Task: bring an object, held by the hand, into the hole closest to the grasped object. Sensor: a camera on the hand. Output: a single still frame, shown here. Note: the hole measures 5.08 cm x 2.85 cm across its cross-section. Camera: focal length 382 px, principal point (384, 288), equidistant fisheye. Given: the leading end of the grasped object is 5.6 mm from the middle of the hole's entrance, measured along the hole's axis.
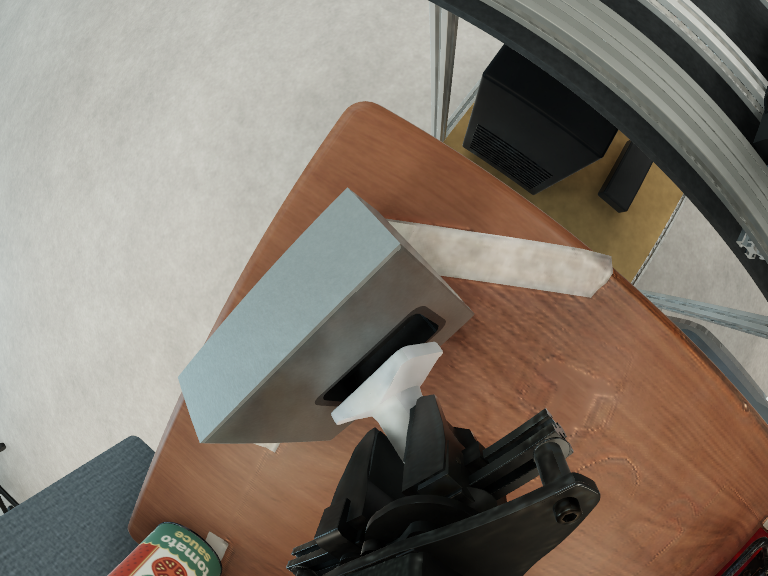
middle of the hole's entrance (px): (382, 362)
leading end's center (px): (381, 379)
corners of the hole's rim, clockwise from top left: (318, 399), (415, 310), (441, 327), (356, 402)
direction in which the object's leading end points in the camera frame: [-0.51, -0.74, 0.44]
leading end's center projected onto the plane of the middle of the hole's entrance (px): (374, 368)
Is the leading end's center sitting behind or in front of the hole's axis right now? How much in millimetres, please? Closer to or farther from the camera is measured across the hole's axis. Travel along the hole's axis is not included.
behind, 0.4 mm
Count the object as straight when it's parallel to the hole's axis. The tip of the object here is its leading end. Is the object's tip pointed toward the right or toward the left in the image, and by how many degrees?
Toward the right, 3°
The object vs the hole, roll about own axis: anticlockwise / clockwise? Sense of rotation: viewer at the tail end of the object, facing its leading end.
anticlockwise
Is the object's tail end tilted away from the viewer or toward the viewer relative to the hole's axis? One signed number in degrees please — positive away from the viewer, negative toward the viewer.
6
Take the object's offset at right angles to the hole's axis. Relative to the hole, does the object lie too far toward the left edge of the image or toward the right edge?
It lies too far toward the left edge.
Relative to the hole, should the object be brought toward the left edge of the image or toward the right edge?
It should be brought toward the right edge.
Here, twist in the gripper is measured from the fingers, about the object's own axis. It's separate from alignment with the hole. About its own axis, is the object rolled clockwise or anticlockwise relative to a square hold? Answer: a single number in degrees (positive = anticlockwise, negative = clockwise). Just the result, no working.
12
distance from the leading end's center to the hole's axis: 4.0 mm
